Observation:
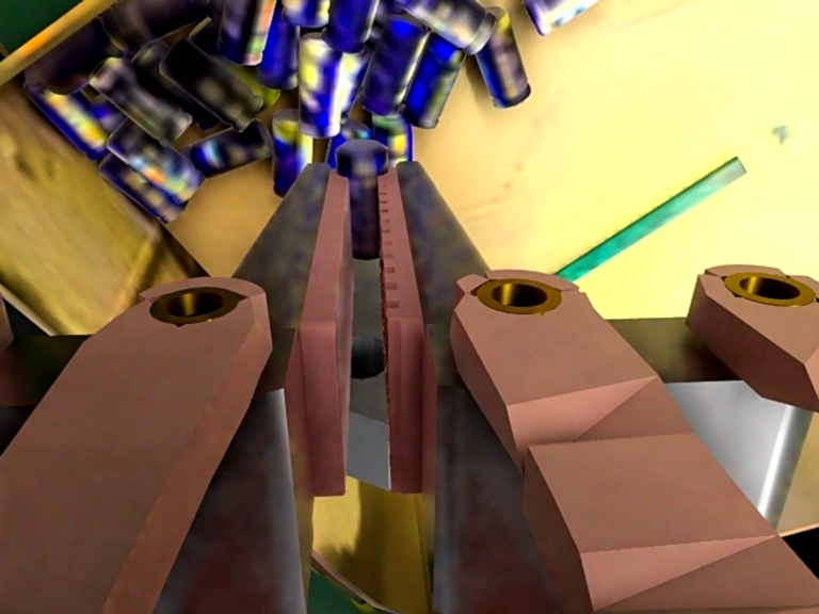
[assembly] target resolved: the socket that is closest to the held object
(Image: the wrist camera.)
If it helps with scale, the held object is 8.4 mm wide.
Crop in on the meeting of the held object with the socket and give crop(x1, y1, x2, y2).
crop(190, 90, 540, 440)
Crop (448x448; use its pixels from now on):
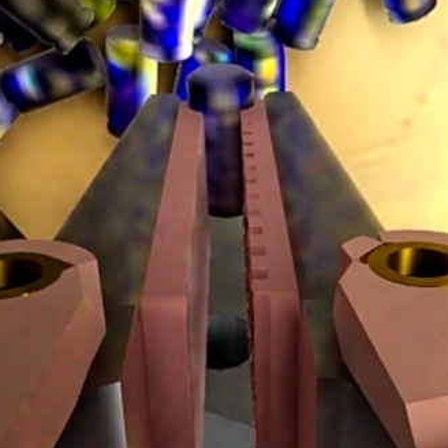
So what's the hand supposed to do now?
Tilt the held object's back end 10° closer to the camera, pivoting on its leading end. Shift the held object 1.9 mm left and 1.6 mm farther from the camera. Then push it straight in.
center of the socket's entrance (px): (219, 340)
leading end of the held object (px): (226, 206)
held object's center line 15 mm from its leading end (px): (221, 98)
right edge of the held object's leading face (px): (258, 205)
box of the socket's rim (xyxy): [180, 313, 258, 369]
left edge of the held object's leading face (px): (194, 208)
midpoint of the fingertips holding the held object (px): (224, 176)
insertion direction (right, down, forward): [-0.01, 0.74, 0.67]
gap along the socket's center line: 27.3 mm
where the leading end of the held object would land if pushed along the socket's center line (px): (232, 347)
